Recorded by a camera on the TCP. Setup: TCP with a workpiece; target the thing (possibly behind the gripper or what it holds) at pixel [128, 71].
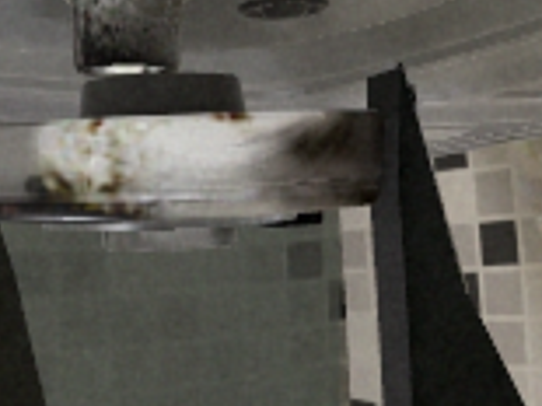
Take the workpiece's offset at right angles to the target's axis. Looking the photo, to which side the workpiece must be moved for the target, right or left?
Left
